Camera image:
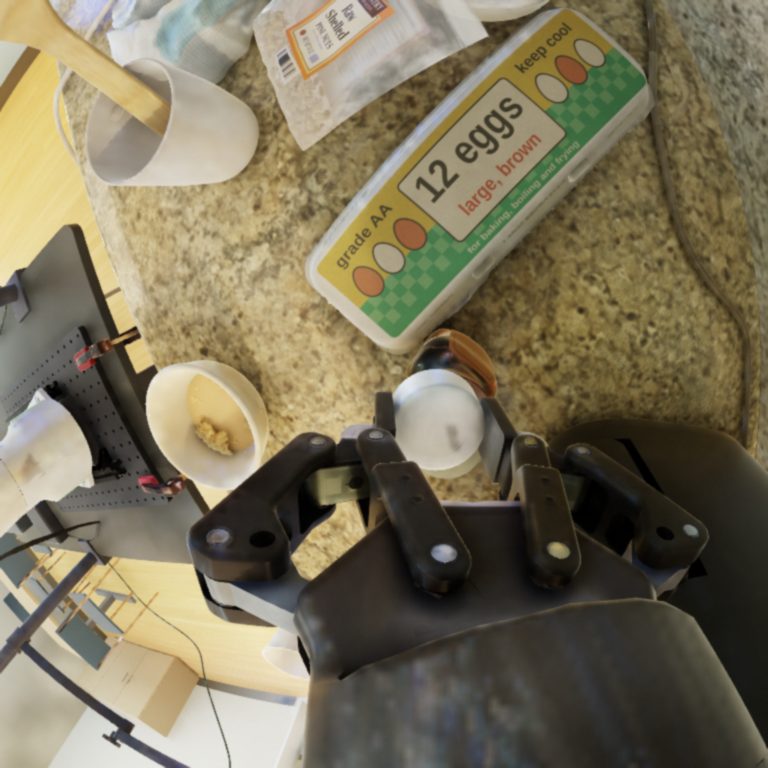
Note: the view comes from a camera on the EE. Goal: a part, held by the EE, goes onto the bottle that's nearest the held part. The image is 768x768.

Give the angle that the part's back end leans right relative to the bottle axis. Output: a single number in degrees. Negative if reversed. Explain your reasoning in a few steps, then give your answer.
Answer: Leading end at (433,412)
10 mm back along its center line: (436,421)
If it were straight, that would be at (432,423)
The difference has a component of 4.2 px right
At about 2.32 px/mm, that's 4.2 / 2.32 = 1.8 mm
Its back end leans asin(1.8 / 10) = 10° that way, so its leading end points left
Answer: 10

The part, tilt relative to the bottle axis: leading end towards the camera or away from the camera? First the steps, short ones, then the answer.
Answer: Leading end at (433,412)
10 mm back along its center line: (436,421)
If it were straight, that would be at (432,423)
The difference has a component of 2.4 px towards the camera
At about 2.04 px/mm, that's 2.4 / 2.04 = 1.2 mm
Its back end leans asin(1.2 / 10) = 7° that way, so its leading end points away from the camera
Answer: away

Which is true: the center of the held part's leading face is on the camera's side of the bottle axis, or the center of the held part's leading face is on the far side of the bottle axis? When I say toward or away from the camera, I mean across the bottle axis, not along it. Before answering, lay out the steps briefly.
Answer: Leading end at (433,412), bottle at (445,450)
Gap along the axis ≈ 6.3 mm
Pushed straight on, it lands at (434,406)
Its miss has a component of 41.8 px towards the camera
Scale that way ≈ 1.82 px/mm
Offset = 41.8 / 1.82 = 23.0 mm
Answer: camera's side

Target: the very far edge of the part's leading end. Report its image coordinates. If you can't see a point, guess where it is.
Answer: (429,453)

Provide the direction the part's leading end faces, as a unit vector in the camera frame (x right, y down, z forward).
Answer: [0.00, -0.29, 0.96]

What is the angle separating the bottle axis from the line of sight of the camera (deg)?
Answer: 32°

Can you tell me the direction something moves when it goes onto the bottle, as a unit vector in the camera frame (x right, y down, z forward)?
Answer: [0.19, -0.39, 0.90]

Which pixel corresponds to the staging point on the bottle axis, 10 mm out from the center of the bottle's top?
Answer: (443,461)
